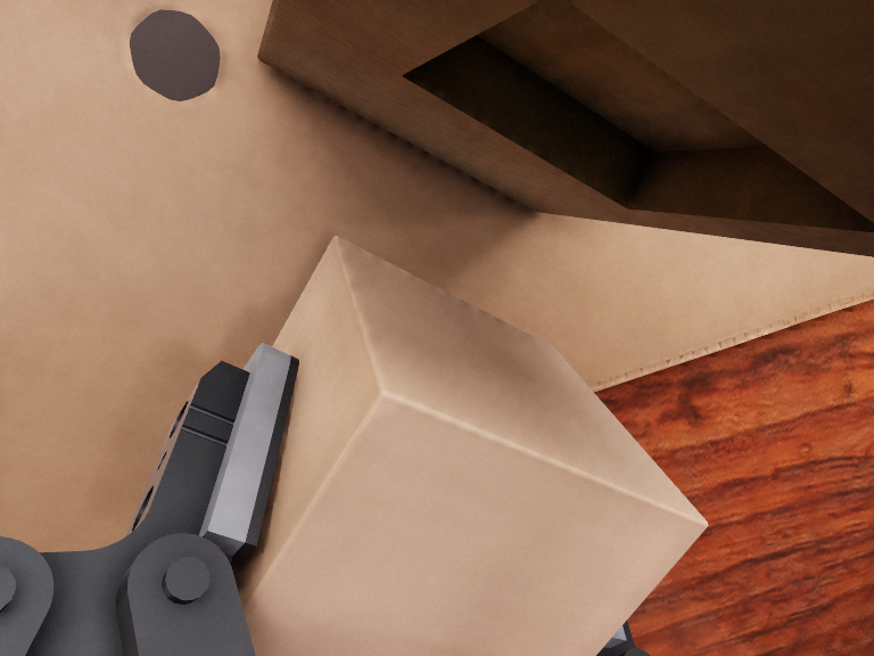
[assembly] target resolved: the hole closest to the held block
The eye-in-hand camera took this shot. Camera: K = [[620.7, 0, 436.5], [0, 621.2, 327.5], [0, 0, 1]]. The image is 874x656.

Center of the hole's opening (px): [605, 142]
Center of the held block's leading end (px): [498, 360]
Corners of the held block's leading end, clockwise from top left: [334, 233], [554, 346], [712, 525], [382, 390]
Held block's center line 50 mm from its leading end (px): [360, 564]
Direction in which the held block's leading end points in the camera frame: [0.52, -0.81, -0.26]
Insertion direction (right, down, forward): [0.42, -0.90, -0.09]
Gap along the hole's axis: 40.7 mm
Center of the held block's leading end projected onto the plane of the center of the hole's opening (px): [601, 145]
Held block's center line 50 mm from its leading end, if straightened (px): [381, 606]

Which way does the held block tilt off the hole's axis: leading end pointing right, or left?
Right

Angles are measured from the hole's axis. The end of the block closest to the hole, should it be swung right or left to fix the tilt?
It should be swung left.

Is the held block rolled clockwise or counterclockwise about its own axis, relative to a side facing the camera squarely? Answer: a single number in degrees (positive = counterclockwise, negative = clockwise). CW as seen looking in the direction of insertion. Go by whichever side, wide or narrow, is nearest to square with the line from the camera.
-32

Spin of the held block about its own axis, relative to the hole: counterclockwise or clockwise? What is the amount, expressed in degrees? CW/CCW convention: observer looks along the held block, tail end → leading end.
Clockwise, 2°

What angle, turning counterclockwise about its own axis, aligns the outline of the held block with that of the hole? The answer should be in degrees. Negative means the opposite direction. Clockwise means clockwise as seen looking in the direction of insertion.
2

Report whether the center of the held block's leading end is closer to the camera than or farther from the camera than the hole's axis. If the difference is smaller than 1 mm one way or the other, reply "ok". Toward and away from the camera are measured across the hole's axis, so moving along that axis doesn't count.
Farther

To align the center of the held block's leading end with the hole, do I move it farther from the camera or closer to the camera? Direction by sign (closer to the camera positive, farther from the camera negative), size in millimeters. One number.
2.6

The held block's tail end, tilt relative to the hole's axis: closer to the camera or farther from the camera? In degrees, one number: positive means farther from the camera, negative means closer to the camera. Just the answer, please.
9
